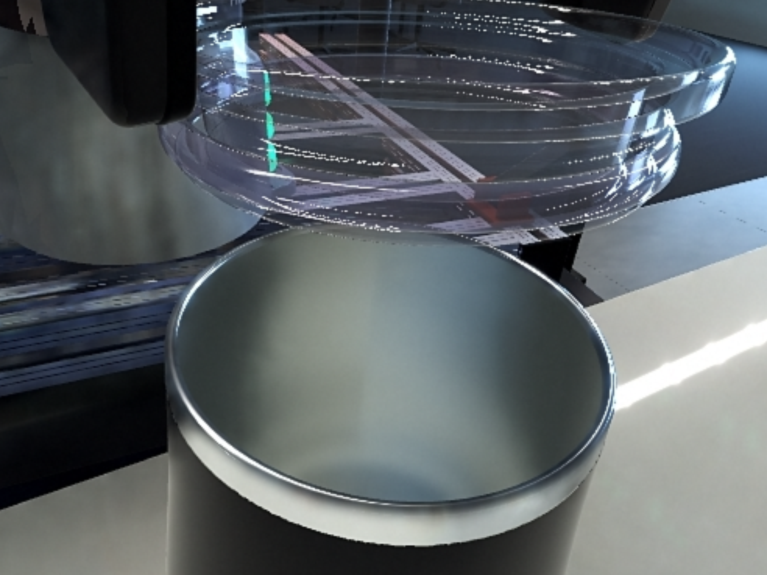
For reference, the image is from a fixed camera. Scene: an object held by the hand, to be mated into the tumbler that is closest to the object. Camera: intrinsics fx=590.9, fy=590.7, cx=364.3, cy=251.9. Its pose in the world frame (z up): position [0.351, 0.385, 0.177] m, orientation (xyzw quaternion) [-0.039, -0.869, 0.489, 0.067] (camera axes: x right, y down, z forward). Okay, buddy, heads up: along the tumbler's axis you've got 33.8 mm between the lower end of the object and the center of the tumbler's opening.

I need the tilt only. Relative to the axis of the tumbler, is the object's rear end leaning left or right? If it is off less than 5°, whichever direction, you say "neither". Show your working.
Lower end at (411, 141)
10 mm back along its center line: (416, 74)
If it were straight, that would be at (419, 75)
The difference has a component of 3.5 px left
At about 6.94 px/mm, that's 3.5 / 6.94 = 0.5 mm
Its rear end leans asin(0.5 / 10) = 3° that way, so its lower end points right
So: neither
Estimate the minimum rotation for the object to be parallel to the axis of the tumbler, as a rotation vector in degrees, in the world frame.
[-3, -2, 0]
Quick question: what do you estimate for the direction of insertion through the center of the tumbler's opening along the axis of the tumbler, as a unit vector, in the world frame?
[0.00, 0.00, -1.00]
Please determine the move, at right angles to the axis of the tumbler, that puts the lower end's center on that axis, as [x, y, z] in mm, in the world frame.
[-0.3, 0.6, 0.0]
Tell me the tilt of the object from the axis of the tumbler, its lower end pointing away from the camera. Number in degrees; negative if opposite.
-2
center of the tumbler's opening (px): (391, 320)
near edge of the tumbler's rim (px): (369, 497)
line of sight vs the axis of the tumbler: 53°
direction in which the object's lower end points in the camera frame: [-0.03, 0.88, 0.48]
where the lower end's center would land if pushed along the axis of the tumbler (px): (389, 318)
